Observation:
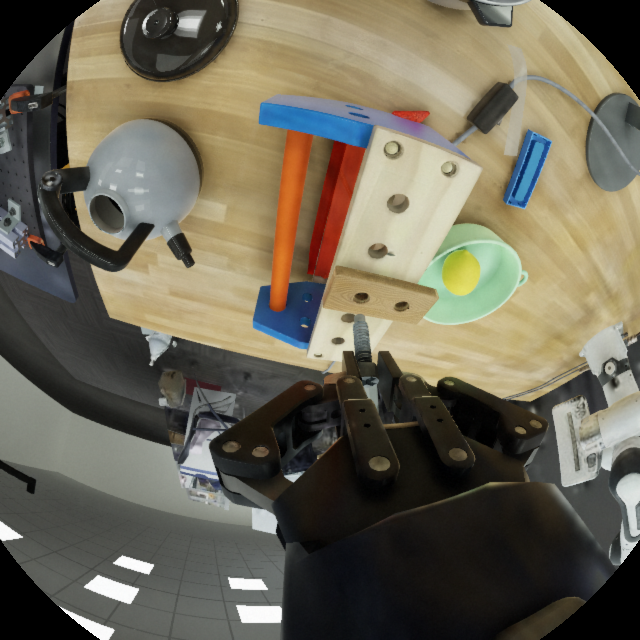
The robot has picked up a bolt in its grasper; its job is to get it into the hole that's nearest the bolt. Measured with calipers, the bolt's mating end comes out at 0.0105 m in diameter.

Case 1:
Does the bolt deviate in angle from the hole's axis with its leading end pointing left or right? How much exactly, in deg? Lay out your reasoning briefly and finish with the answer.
Leading end at (359, 317)
50 mm back along its center line: (365, 379)
If it were straight, that would be at (363, 380)
The difference has a component of 1.7 px right
At about 1.58 px/mm, that's 1.7 / 1.58 = 1.1 mm
Its tail end leans asin(1.1 / 50) = 1° that way, so its leading end points left
Answer: Left, 1°
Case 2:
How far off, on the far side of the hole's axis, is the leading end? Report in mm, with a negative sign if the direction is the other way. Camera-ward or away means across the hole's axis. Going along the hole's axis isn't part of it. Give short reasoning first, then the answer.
Leading end at (359, 317), hole at (361, 298)
Gap along the axis ≈ 19.5 mm
Pushed straight in, it lands at (357, 297)
Its miss has a component of 1.8 px closer to the camera
Scale that way ≈ 0.84 px/mm
Offset = 1.8 / 0.84 = 2.1 mm
Answer: -2.1
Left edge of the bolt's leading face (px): (353, 317)
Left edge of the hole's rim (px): (352, 299)
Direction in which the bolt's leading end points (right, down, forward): [0.01, -0.79, 0.61]
